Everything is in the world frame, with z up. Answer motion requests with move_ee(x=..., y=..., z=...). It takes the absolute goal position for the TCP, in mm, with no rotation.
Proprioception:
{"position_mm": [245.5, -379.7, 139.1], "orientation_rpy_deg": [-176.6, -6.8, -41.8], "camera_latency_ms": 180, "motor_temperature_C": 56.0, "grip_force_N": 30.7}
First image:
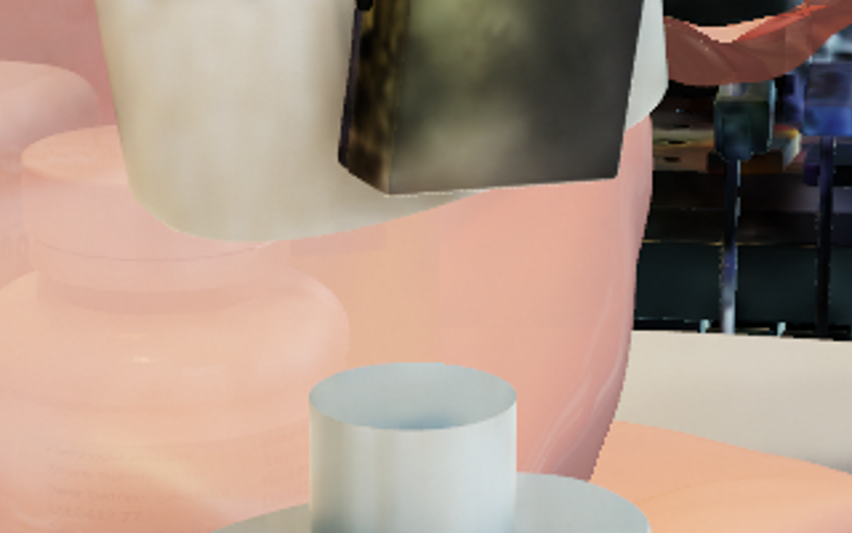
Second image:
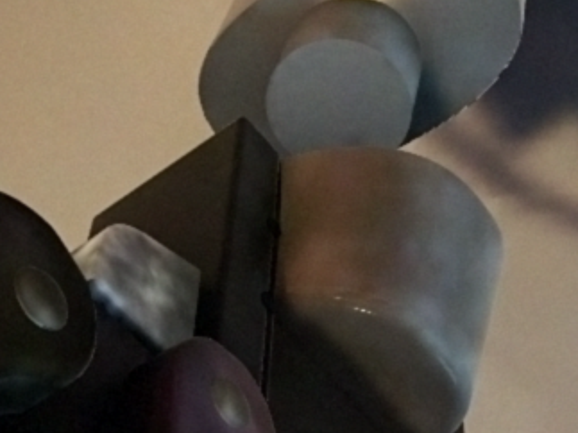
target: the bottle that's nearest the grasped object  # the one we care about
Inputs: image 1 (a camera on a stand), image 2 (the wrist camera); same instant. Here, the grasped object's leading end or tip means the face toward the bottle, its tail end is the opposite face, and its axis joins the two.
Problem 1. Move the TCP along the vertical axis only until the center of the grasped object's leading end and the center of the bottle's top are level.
move_ee(x=245.5, y=-379.7, z=113.8)
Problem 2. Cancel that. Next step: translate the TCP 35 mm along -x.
move_ee(x=210.5, y=-379.7, z=139.1)
